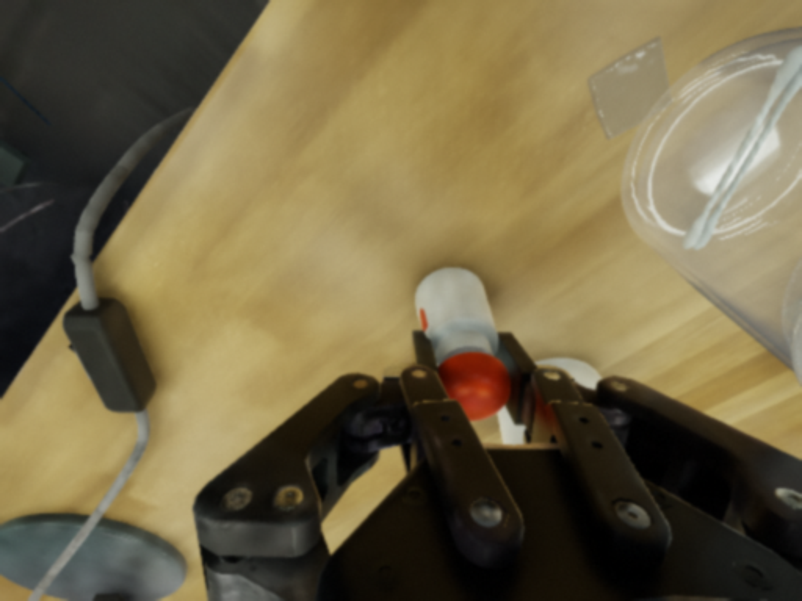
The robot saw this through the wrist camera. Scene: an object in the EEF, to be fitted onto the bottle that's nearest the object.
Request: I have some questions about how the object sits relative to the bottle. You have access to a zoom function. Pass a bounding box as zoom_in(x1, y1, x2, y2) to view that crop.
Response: zoom_in(390, 310, 550, 470)
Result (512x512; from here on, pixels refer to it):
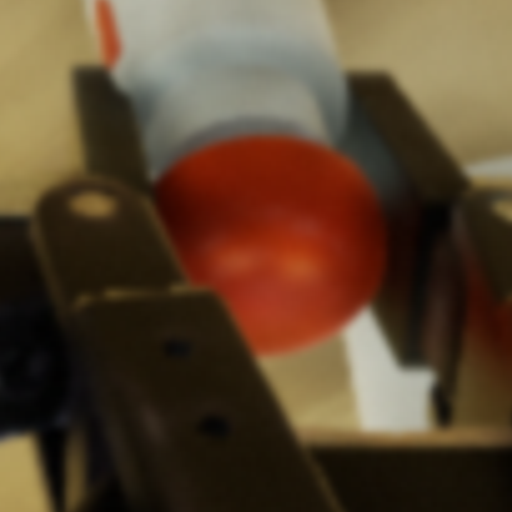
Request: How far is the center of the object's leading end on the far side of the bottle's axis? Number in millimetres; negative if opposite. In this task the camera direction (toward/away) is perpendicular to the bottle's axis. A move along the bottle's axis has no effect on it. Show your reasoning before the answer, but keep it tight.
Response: Leading end at [253, 227], bottle at [245, 184]
Gap along the axis ≈ 4.0 mm
Pushed straight on, it lands at [247, 203]
Its miss has a component of 18.8 px farther from the camera
Scale that way ≈ 5.92 px/mm
Offset = 18.8 / 5.92 = 3.2 mm
Answer: 3.2
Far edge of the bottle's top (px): [261, 247]
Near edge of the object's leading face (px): [231, 136]
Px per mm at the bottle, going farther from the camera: 6.0
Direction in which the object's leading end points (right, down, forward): [-0.02, -0.55, 0.84]
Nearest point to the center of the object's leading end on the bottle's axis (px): [251, 208]
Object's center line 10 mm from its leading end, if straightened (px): [269, 291]
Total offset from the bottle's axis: 3.2 mm
